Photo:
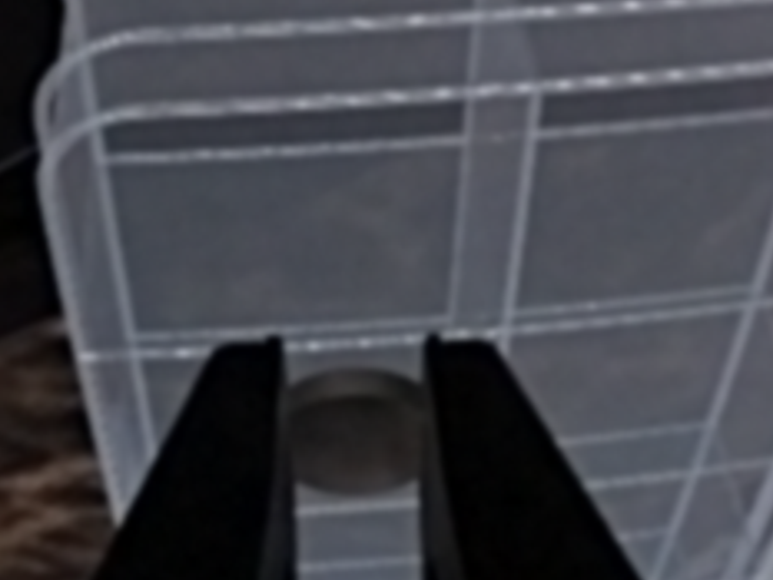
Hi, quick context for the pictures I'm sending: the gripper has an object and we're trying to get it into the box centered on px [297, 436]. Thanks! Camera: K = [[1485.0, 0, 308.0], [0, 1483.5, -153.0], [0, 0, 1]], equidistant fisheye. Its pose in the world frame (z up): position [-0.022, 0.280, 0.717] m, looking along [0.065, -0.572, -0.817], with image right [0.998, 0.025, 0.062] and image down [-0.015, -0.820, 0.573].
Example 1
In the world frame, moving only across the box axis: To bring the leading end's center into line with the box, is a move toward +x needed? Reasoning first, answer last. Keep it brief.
Move to the right ≈ -4.5 mm, along [1.00, 0.08, 0.00]
Move away from the viewer ≈ 11.7 mm, along [0.08, -1.00, 0.00]
x: -4.5 × 1.0 + 11.7 × 0.08 = -3.6 mm
Final answer: no
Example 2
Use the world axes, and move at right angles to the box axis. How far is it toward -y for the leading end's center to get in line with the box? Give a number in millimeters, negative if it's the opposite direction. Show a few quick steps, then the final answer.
Move to the right ≈ -4.5 mm, along [1.00, 0.08, 0.00]
Move away from the viewer ≈ 11.7 mm, along [0.08, -1.00, 0.00]
y: -4.5 × 0.08 + 11.7 × -1.0 = -12.1 mm
Final answer: +12.1
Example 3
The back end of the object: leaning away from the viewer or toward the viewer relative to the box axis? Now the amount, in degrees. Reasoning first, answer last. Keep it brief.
Leading end at (355, 406)
10 mm back along its center line: (357, 522)
If it were straight, that would be at (367, 528)
The difference has a component of 5.9 px toward the viewer
At about 7.02 px/mm, that's 5.9 / 7.02 = 0.8 mm
Its back end leans asin(0.8 / 10) = 5° that way, so its leading end points away from the viewer
Final answer: 5° toward
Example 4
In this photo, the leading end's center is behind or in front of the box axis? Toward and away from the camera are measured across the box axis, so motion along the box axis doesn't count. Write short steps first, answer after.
Leading end at (355, 406), box at (297, 436)
Gap along the axis ≈ 5.2 mm
Pushed straight in, it lands at (349, 347)
Its miss has a component of 84.1 px toward the viewer
Scale that way ≈ 7.21 px/mm
Offset = 84.1 / 7.21 = 11.7 mm
Final answer: in front
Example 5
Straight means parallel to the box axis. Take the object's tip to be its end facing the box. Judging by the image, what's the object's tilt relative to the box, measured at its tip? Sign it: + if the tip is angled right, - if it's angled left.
4°
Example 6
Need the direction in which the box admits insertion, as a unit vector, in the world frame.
[0.00, 0.00, -1.00]
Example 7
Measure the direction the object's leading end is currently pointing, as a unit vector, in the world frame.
[0.07, -0.08, -0.99]
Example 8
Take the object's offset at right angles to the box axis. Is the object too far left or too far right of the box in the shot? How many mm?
Right, 4.5 mm
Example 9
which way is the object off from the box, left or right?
right
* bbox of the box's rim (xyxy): [86, 334, 499, 517]
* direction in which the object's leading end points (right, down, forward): [0.01, -0.51, 0.86]
